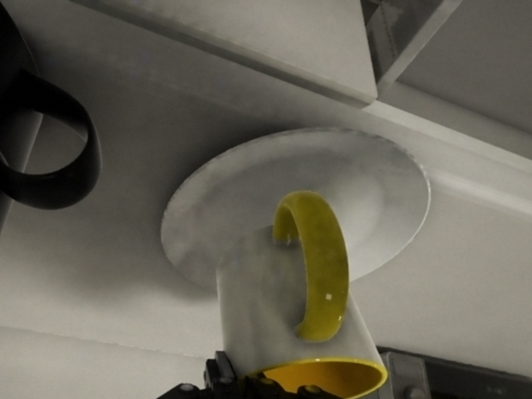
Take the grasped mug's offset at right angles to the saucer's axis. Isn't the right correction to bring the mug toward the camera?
No
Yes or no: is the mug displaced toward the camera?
Yes
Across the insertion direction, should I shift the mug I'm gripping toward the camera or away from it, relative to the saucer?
I should shift it away from the camera.
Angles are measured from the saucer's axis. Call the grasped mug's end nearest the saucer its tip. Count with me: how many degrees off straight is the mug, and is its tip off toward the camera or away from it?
11 degrees, away from the camera.
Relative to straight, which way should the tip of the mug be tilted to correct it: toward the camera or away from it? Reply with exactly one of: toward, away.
toward
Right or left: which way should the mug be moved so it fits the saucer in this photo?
right
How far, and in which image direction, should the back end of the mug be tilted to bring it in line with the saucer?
10° to the left
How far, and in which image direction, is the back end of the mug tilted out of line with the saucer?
10° to the right
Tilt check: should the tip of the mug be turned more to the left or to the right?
right
